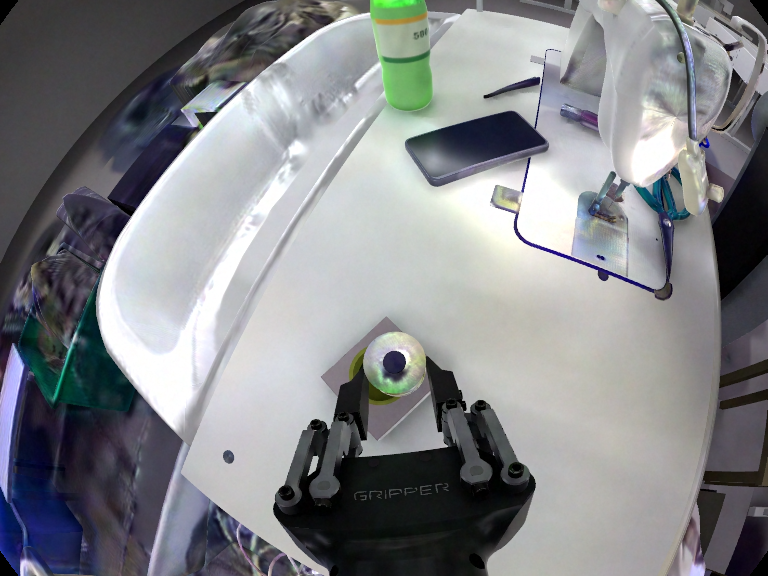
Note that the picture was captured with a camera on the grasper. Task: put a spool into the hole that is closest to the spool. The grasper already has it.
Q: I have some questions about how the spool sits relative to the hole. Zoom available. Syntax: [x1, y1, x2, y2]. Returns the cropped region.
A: [320, 300, 480, 460]
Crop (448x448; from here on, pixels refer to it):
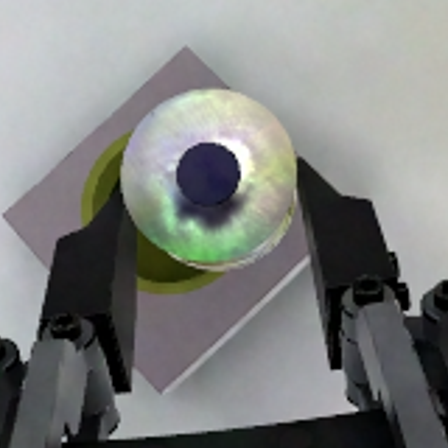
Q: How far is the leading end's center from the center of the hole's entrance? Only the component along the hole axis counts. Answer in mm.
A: Hard to tell from nearly end-on: about 20 to 45 mm. A side view would settle it.
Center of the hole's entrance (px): [167, 206]
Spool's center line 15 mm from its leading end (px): [213, 183]
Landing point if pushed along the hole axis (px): [228, 209]
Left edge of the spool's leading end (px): [141, 195]
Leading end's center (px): [218, 194]
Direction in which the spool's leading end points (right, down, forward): [0.12, 0.40, 0.91]
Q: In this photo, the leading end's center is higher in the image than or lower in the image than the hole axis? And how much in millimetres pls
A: 1.2 mm lower
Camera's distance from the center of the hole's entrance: 24.5 cm
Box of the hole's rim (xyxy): [92, 132, 244, 283]
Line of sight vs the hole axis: 13°
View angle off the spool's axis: 10°
